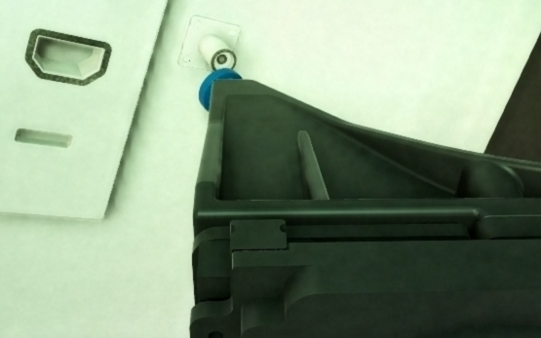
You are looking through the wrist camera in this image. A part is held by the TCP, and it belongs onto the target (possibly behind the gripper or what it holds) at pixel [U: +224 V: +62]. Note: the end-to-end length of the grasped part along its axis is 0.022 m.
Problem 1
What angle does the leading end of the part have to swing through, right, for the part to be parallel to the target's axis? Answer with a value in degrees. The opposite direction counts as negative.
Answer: 11

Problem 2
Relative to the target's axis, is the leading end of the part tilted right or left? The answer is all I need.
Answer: Left
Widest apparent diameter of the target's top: 27 px
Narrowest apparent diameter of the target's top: 23 px
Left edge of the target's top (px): (211, 64)

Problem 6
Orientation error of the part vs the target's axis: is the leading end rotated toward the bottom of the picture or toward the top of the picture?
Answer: Up
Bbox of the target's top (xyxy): [211, 49, 236, 74]
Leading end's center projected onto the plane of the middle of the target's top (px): (208, 75)
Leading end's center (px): (218, 88)
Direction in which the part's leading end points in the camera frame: [-0.56, -0.51, 0.65]
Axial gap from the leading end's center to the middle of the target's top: 10.2 mm
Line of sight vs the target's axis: 28°

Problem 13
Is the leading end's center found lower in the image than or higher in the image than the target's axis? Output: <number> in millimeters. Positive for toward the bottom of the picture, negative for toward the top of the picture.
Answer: 3.9
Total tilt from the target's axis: 14°
